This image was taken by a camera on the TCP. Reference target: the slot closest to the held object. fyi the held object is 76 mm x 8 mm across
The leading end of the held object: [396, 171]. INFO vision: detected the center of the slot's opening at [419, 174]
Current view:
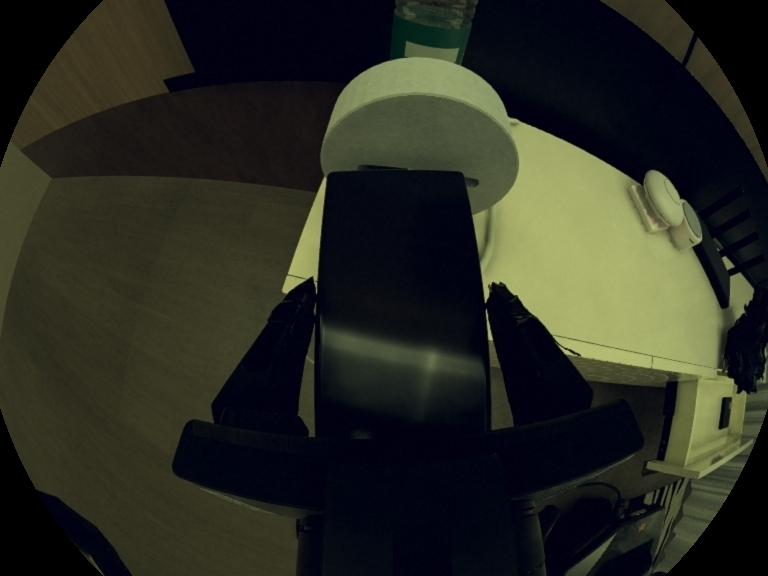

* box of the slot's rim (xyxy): [356, 164, 481, 188]
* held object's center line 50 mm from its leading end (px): [400, 253]
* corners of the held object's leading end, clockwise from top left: [328, 169], [462, 169], [460, 176], [330, 177]
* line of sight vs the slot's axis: 50°
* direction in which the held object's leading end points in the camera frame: [-0.02, -0.96, 0.29]
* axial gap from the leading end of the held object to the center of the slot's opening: 12 mm
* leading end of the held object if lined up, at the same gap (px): [419, 189]
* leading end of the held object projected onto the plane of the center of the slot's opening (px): [397, 156]
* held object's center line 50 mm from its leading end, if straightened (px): [389, 253]
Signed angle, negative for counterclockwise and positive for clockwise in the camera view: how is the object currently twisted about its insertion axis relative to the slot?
-3°
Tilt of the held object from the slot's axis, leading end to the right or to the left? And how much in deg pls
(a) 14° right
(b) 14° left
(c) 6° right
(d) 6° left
d
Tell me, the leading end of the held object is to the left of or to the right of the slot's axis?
left
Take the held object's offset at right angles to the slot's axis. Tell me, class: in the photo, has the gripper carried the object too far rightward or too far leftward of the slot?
It has carried it too far leftward.
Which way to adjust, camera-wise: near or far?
Far.
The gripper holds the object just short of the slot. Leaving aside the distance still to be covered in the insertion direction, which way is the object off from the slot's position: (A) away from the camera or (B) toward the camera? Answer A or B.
B
